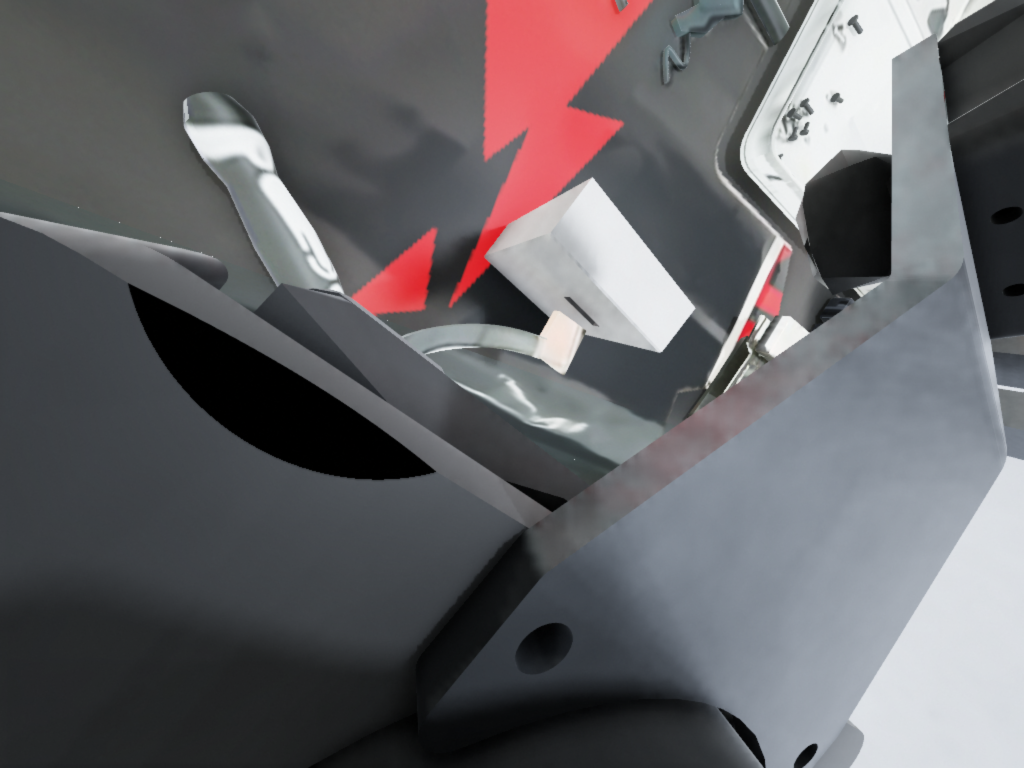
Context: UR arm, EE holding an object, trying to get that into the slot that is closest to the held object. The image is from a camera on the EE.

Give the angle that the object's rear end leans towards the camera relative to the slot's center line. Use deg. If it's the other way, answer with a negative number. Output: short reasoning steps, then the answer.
If it were straight, the object would be seen about 76° from end-on
It's seen about 76° from end-on
Its rear end leans 76 - 76 = 0°
So: 0
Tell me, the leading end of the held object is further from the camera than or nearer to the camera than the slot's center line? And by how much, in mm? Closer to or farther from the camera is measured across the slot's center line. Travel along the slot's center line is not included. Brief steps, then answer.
Leading end at (574, 320), slot at (581, 311)
Gap along the axis ≈ 5.0 mm
Pushed straight in, it lands at (582, 310)
Its miss has a component of 1.7 px nearer to the camera
Scale that way ≈ 0.75 px/mm
Offset = 1.7 / 0.75 = 2.3 mm
So: Nearer, 2.3 mm
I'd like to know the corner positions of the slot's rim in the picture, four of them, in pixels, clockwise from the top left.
(563, 296), (569, 297), (600, 326), (592, 325)
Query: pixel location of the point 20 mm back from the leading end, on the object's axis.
(541, 362)
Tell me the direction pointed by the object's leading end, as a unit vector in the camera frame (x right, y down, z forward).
[0.61, -0.79, -0.01]
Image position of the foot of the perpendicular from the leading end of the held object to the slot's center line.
(573, 322)
